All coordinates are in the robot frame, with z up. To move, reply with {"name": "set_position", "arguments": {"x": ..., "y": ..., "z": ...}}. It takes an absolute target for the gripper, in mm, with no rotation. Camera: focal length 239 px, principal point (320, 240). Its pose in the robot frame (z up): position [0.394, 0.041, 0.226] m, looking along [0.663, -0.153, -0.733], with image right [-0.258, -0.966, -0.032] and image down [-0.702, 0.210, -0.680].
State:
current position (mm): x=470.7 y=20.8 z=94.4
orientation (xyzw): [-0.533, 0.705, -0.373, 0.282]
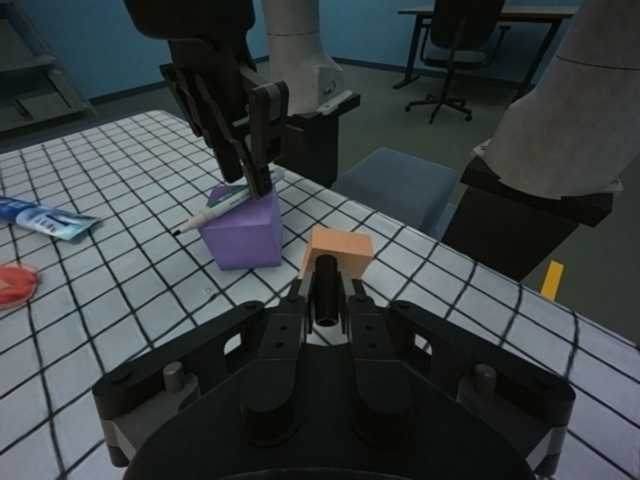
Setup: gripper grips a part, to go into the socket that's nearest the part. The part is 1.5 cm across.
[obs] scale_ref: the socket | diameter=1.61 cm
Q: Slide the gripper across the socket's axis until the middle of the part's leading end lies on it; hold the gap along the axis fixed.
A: {"name": "set_position", "arguments": {"x": 470.7, "y": 21.0, "z": 88.4}}
